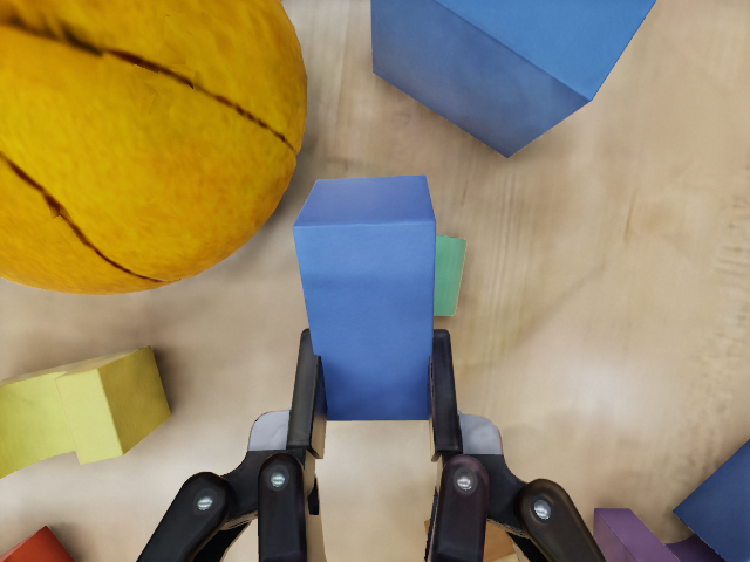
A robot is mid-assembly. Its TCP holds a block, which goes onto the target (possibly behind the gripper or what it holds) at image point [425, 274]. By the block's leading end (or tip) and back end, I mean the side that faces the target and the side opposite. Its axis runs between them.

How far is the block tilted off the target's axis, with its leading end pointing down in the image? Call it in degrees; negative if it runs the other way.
-27
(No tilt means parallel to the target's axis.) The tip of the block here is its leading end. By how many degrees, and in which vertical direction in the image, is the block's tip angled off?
27° up
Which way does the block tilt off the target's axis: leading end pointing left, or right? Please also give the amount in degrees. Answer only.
right, 1 deg
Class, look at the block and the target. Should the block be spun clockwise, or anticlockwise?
clockwise
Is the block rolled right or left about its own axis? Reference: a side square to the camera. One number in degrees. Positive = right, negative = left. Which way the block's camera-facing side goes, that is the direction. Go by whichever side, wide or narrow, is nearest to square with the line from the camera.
-6
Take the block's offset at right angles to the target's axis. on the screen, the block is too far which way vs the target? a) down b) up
b
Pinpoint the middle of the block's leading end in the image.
(376, 273)
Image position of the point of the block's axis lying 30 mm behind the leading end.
(373, 322)
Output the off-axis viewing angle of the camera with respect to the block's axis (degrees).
31 deg
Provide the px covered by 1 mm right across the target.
2.3
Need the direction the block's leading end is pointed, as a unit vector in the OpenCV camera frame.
[0.04, -0.53, 0.85]
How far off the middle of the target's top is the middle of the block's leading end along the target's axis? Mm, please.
Unclear when looking along the axis: about 6 to 24 mm. A side view would help.
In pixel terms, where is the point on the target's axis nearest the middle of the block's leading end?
(432, 278)
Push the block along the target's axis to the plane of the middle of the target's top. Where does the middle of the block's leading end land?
(376, 269)
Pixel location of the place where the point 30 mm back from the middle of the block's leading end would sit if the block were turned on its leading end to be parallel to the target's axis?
(375, 279)
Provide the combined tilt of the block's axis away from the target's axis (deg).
27 deg
